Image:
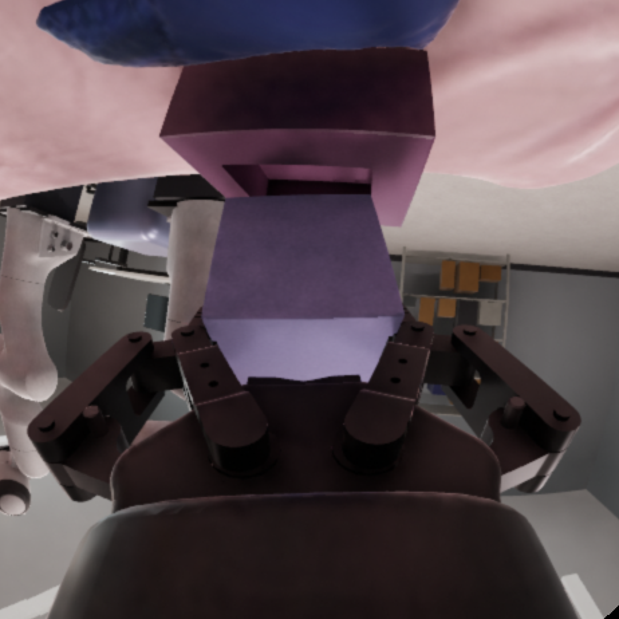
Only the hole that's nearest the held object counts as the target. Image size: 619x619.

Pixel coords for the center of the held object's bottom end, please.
[299, 246]
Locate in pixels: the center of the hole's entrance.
[305, 194]
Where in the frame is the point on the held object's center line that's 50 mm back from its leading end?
[301, 324]
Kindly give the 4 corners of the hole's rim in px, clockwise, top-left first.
[220, 164], [372, 168], [369, 218], [262, 211]
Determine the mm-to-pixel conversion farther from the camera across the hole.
0.6
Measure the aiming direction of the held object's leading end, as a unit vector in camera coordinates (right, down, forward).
[-0.01, -0.72, 0.69]
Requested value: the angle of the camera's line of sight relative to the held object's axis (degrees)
44°
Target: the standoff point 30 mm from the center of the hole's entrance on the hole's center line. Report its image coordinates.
[299, 246]
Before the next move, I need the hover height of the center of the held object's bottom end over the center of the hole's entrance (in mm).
29.3 mm
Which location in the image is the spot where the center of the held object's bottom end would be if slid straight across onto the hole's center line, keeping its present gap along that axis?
[299, 244]
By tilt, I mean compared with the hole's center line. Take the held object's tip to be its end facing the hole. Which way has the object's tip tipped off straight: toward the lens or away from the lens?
Away from the lens, by 35°.
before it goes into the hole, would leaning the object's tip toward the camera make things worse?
no
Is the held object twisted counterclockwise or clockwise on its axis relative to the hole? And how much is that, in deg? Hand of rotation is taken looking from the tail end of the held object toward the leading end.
clockwise, 8°
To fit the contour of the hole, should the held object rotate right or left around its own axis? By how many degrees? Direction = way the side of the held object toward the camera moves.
left, 8°
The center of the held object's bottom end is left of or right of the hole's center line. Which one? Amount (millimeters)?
right, 0.3 mm
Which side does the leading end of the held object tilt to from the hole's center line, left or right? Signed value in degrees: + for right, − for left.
-6
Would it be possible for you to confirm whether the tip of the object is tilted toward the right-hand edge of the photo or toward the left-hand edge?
It is tilted toward the left-hand edge.
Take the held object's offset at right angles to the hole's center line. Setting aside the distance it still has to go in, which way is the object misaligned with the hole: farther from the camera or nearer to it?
Farther
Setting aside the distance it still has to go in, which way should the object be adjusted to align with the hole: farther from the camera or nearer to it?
Nearer
